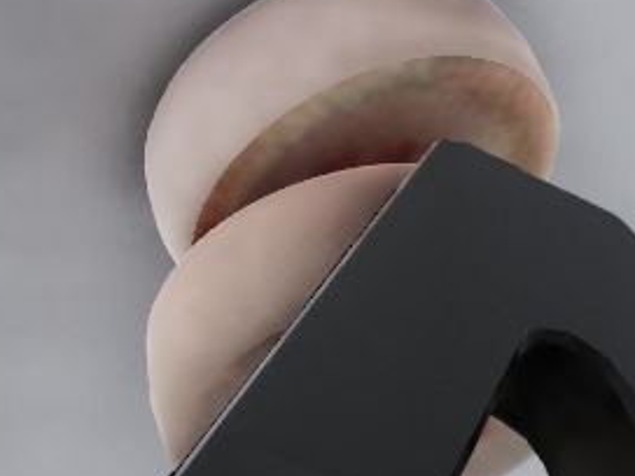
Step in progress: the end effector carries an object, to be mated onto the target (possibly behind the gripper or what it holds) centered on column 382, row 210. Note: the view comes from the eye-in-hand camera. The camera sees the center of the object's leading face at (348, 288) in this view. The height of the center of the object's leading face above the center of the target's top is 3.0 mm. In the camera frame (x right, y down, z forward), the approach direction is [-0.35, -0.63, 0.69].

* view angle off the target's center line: 55°
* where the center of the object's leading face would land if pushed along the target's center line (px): (331, 253)
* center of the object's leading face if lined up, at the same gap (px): (401, 245)
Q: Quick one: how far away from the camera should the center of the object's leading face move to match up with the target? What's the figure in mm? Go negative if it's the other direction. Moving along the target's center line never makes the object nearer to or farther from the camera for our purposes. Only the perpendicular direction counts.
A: -1.5
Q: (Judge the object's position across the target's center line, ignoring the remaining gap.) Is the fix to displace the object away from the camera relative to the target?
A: No
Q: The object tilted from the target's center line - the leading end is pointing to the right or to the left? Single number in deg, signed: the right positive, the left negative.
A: +8
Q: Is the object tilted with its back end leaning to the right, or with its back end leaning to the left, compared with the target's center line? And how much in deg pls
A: left, 8°
